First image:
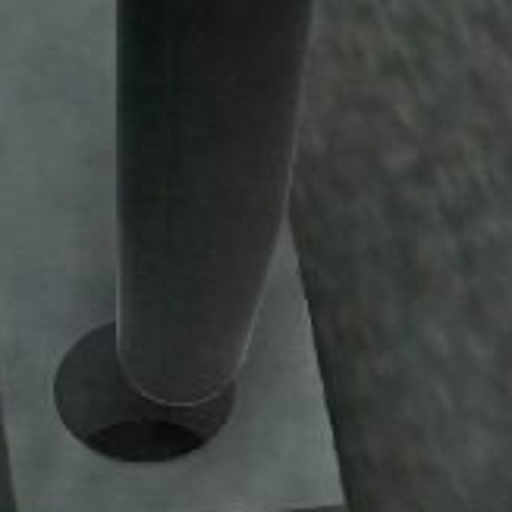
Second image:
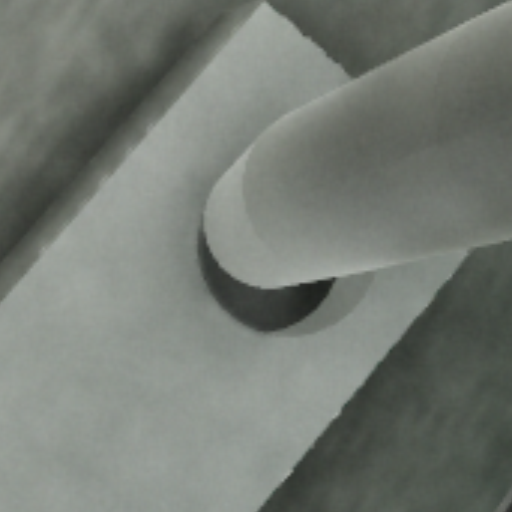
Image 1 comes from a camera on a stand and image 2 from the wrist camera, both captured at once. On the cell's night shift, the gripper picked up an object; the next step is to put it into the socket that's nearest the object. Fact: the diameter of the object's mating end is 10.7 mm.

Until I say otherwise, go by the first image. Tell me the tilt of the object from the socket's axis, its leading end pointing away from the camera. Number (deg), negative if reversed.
5.9
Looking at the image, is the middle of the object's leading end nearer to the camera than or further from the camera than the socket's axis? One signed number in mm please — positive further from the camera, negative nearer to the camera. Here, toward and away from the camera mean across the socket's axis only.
0.9
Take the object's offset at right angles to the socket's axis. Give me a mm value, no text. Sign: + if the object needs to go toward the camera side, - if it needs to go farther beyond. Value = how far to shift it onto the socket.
0.9
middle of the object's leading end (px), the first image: [179, 359]
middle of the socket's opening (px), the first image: [144, 388]
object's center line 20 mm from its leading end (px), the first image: [197, 216]
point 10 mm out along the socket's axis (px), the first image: [145, 310]
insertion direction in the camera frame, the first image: [0.05, 0.50, 0.86]
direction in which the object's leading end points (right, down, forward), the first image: [0.01, 0.41, 0.91]
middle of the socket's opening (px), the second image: [289, 243]
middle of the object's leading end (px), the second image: [263, 225]
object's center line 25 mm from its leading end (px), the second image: [347, 180]
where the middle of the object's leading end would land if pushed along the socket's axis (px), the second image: [257, 225]
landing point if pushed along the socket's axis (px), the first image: [178, 378]
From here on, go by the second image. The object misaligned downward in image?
No
